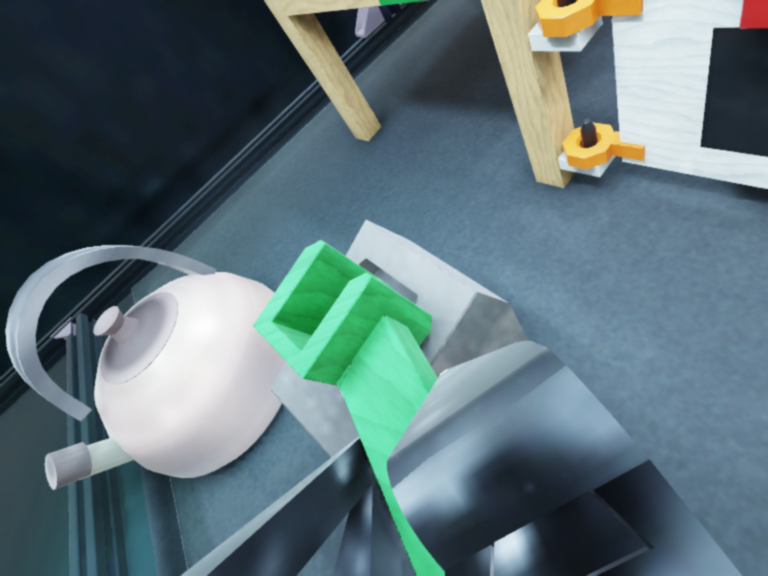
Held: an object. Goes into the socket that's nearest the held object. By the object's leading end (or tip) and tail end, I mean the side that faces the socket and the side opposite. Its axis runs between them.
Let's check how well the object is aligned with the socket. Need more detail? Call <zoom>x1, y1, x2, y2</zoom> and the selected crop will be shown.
<zoom>230, 170, 510, 450</zoom>
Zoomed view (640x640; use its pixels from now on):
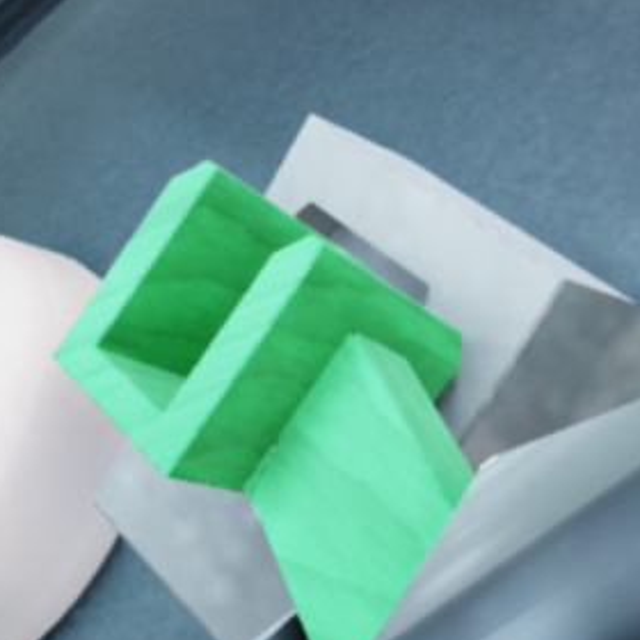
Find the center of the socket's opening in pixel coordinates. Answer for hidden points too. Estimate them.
(311, 337)
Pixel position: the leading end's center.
(356, 383)
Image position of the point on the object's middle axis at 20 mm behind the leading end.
(279, 348)
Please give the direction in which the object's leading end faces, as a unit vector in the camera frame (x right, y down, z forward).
[0.48, 0.31, 0.82]
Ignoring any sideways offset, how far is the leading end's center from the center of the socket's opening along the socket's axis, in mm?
4.7 mm
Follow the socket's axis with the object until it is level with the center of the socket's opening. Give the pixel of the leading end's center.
(373, 384)
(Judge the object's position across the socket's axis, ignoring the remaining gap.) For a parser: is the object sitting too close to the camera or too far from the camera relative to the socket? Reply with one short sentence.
It is too close to the camera.
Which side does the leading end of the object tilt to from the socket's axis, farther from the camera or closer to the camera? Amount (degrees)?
1° farther
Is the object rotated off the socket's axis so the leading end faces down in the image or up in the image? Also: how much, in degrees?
11° down
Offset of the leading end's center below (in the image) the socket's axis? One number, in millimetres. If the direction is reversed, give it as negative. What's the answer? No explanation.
5.9
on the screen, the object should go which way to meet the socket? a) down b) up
b
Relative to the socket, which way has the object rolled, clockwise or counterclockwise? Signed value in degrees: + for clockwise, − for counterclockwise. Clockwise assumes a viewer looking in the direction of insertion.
-1
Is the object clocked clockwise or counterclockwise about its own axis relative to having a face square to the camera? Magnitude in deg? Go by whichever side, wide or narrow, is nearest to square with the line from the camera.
13° clockwise
